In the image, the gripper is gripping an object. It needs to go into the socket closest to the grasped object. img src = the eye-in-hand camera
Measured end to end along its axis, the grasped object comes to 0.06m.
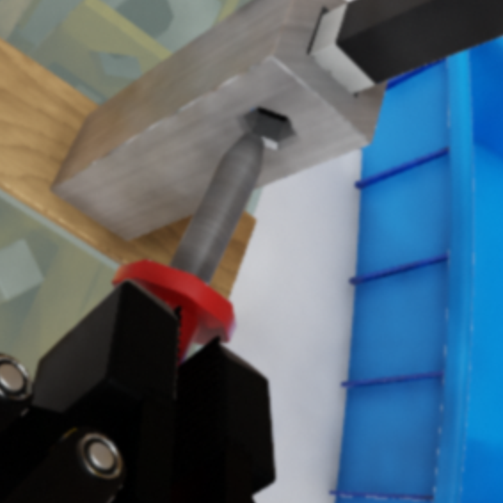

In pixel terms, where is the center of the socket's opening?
[267, 128]
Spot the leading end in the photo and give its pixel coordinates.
[254, 138]
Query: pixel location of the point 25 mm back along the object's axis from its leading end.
[185, 281]
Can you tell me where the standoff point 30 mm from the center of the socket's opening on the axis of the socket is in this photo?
[201, 306]
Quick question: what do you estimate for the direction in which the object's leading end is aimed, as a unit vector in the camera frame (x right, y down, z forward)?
[0.43, -0.85, 0.30]
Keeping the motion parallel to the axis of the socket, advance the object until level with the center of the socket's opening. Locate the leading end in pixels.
[258, 128]
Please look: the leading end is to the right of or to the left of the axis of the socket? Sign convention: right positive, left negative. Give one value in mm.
-1.3
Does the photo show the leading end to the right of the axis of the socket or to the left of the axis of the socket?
left
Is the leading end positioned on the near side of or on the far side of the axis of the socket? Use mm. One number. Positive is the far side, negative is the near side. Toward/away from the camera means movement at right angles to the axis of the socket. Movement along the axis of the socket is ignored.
+0.9
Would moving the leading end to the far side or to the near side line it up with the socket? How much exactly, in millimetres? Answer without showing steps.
near side, 0.9 mm
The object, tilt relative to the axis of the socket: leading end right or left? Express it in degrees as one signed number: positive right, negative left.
+4
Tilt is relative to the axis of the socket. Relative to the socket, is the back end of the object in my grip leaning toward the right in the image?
No
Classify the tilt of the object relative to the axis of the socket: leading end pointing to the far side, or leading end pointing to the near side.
near side
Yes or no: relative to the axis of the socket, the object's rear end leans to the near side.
no
